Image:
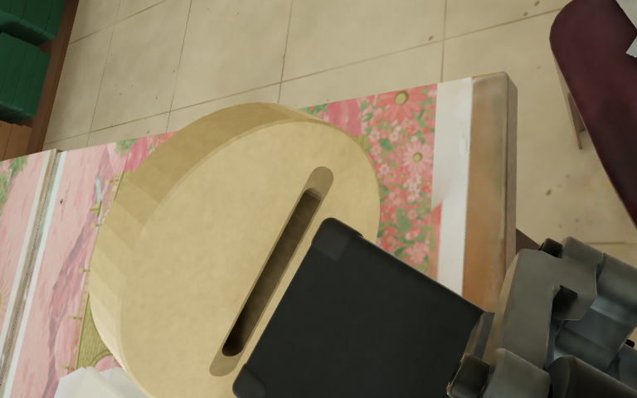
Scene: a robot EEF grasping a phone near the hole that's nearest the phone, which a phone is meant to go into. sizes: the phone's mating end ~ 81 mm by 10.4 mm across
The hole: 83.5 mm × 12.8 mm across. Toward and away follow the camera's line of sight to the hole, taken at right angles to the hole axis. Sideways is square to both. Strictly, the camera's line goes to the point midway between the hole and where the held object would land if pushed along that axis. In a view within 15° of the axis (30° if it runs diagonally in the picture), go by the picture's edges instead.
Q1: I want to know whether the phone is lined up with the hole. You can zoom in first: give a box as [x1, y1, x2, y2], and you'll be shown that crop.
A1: [140, 48, 490, 398]
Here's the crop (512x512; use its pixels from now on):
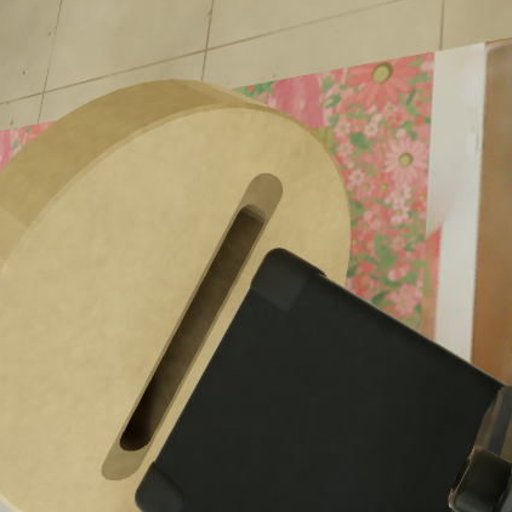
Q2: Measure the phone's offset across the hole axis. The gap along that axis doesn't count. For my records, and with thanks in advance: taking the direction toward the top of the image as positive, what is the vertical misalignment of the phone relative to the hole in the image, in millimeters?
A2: -8 mm
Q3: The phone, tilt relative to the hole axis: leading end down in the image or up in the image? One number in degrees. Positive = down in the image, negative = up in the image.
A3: 0
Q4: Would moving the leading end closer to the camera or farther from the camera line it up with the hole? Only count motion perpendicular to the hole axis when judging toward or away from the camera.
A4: farther
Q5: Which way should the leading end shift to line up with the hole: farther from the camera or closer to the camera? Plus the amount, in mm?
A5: farther, 8 mm
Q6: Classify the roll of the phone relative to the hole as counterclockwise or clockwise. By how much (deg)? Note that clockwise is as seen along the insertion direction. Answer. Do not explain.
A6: clockwise, 1 degree
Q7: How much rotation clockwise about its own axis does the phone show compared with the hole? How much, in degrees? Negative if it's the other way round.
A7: 1
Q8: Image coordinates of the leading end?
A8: (205, 373)
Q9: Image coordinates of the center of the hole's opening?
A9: (193, 329)
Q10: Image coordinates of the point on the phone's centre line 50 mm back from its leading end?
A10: (339, 481)
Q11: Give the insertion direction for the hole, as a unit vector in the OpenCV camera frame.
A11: [-0.67, -0.38, 0.64]
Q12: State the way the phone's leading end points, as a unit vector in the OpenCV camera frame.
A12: [-0.67, -0.38, 0.64]
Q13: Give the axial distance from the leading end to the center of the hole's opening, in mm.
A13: 20 mm
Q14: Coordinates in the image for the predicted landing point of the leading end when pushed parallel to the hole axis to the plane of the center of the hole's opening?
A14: (163, 338)
